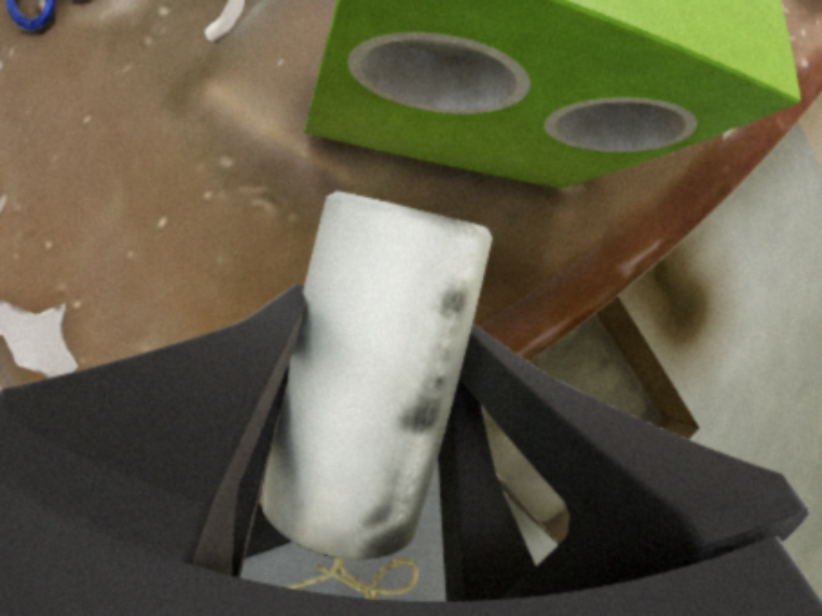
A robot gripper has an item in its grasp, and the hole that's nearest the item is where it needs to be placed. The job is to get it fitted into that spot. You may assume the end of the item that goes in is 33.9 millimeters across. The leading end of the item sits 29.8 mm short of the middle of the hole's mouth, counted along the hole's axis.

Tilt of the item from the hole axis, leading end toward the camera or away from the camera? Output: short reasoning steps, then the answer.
If it were straight, the item would be seen about 81° from end-on
It's seen about 88° from end-on
Its back end leans 88 - 81 = 7° away from the camera, so its leading end points toward the camera
Answer: Toward

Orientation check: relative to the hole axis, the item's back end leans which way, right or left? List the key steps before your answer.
Leading end at [410, 211]
50 mm back along its center line: [357, 436]
If it were straight, that would be at [376, 451]
The difference has a component of 22.3 px left
At about 5.02 px/mm, that's 22.3 / 5.02 = 4.4 mm
Its back end leans asin(4.4 / 50) = 5° that way, so its leading end points right
Answer: Left

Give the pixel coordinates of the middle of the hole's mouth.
[437, 79]

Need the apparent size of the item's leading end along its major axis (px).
169 px

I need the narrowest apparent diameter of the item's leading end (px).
6 px

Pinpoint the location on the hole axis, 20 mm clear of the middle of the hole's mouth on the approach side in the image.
[425, 166]

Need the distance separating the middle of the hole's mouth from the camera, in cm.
10.8 cm

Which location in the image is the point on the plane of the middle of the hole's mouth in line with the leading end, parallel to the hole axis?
[431, 76]
